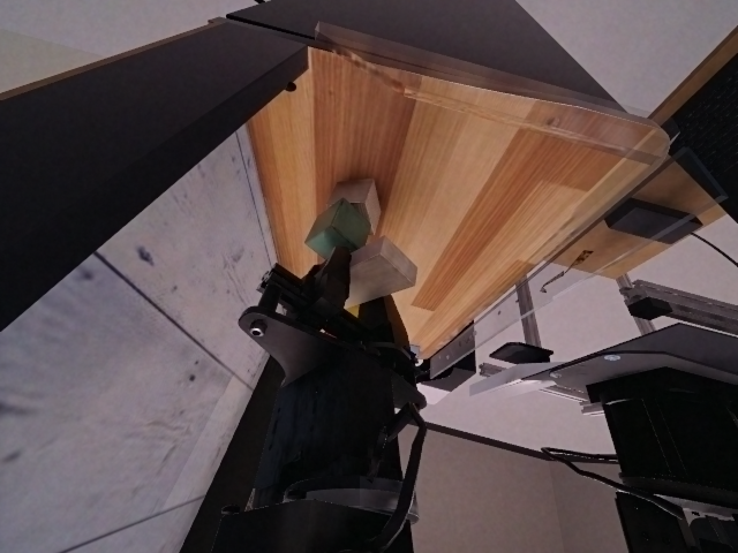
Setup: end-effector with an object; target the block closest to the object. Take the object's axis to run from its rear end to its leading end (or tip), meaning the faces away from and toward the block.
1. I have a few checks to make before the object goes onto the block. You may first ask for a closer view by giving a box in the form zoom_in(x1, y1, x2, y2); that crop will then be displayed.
zoom_in(280, 160, 450, 330)
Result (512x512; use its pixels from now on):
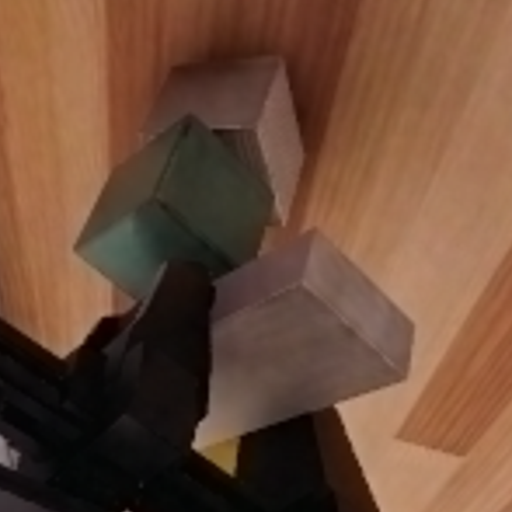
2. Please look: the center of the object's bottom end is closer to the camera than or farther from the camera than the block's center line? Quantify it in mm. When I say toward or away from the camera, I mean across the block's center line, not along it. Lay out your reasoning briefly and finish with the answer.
Leading end at (207, 349), block at (159, 268)
Gap along the axis ≈ 10.9 mm
Pushed straight on, it lands at (220, 312)
Its miss has a component of 20.3 px farther from the camera
Scale that way ≈ 2.79 px/mm
Offset = 20.3 / 2.79 = 7.3 mm
Final answer: 7.3 mm farther
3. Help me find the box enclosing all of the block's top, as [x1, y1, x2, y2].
[67, 195, 253, 327]
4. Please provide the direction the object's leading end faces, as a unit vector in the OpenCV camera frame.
[0.22, -0.78, 0.59]
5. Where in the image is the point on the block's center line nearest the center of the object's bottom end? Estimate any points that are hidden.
(144, 305)
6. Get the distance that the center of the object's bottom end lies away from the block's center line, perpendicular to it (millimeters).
17.5
